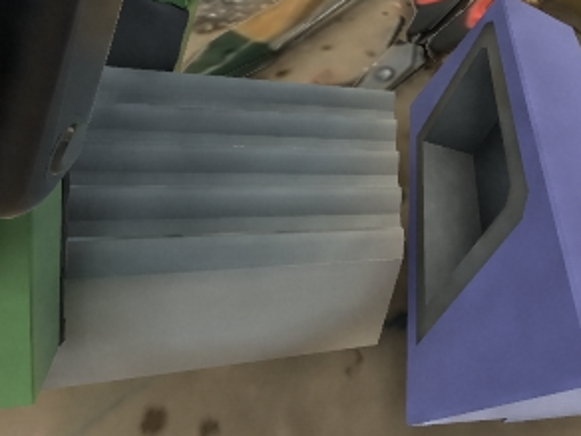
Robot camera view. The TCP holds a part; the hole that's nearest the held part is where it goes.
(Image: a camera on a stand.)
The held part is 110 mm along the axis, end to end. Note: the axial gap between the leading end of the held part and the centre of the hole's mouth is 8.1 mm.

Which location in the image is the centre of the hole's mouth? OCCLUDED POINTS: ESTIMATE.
(458, 163)
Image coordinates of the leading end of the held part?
(386, 208)
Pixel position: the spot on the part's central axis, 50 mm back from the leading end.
(73, 214)
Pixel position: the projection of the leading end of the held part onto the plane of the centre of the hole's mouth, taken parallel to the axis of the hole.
(421, 215)
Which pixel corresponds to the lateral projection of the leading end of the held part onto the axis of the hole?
(421, 154)
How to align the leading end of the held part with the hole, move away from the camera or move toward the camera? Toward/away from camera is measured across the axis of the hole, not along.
Toward
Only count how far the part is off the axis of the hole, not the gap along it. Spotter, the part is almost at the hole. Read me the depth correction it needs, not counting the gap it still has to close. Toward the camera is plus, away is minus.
+11.1 mm
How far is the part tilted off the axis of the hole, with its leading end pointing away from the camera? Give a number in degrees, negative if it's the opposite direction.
-10
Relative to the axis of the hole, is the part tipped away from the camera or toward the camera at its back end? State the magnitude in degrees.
Away, 10 deg
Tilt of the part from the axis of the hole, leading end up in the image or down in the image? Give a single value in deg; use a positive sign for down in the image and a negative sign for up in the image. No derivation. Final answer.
-12
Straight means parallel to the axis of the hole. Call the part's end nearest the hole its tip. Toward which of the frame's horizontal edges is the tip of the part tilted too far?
Toward the top edge
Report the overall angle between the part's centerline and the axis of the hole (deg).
15 deg
